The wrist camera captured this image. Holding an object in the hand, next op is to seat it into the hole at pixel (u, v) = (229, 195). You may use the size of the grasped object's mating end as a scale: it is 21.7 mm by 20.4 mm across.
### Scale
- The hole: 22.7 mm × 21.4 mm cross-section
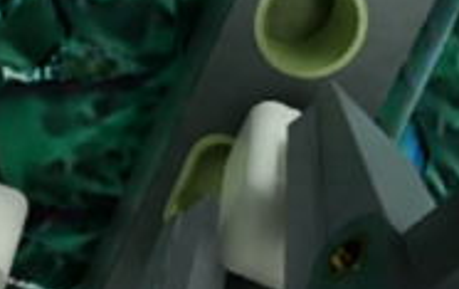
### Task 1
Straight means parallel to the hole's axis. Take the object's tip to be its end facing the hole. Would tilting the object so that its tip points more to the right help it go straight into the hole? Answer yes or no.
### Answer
no
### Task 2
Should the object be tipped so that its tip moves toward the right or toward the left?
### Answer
Its tip should move toward the left.
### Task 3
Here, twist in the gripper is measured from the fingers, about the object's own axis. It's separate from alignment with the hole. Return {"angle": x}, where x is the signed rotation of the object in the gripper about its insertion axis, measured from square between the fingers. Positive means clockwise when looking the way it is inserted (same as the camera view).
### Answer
{"angle": -23}
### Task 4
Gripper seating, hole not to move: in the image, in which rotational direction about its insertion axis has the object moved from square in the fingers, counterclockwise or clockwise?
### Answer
Counterclockwise
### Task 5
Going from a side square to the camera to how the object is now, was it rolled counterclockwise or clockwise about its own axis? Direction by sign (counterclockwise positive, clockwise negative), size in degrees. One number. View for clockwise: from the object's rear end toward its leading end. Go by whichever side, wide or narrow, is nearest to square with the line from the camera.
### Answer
-28
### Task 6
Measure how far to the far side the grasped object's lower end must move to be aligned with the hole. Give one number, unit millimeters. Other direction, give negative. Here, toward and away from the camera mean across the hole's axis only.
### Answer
+7.6
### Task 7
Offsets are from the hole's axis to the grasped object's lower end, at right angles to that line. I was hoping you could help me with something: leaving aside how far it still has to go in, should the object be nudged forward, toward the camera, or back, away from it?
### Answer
back
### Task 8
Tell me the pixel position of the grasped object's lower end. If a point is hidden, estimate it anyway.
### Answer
[279, 153]
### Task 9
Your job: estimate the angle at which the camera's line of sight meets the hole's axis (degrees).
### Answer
29°
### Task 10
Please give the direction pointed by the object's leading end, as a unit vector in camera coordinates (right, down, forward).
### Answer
[0.01, -0.25, 0.97]
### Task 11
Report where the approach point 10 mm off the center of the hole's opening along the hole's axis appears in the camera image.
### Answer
[234, 218]
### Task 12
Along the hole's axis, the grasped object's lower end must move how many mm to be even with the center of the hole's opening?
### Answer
3.3 mm
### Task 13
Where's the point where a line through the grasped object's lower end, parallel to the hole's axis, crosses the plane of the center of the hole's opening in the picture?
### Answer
[277, 147]
